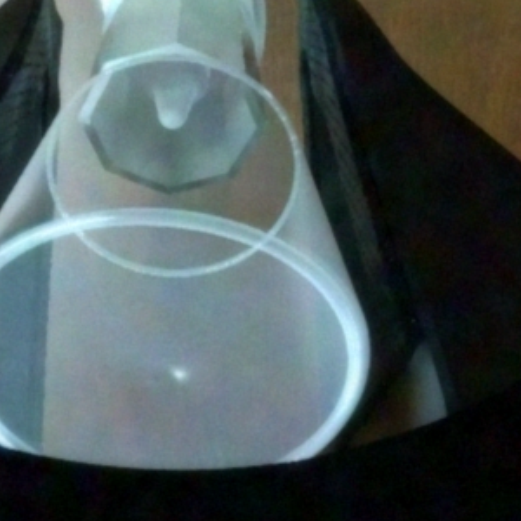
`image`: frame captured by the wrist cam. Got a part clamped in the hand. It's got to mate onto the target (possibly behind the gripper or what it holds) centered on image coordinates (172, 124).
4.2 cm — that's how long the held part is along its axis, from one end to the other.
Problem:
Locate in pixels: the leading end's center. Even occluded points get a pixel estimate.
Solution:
(173, 170)
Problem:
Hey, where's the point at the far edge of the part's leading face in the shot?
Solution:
(165, 274)
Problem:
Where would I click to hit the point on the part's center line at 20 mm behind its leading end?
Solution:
(166, 246)
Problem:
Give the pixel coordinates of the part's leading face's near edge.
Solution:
(182, 53)
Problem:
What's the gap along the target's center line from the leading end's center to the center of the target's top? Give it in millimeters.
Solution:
11.6 mm
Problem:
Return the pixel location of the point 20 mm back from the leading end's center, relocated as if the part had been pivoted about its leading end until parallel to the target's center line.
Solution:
(165, 282)
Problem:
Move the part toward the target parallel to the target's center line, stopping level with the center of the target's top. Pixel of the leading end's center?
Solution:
(176, 121)
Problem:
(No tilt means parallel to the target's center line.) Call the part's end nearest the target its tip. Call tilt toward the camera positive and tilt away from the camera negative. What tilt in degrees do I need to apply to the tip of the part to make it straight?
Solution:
+14°
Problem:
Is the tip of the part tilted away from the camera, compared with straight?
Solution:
Yes
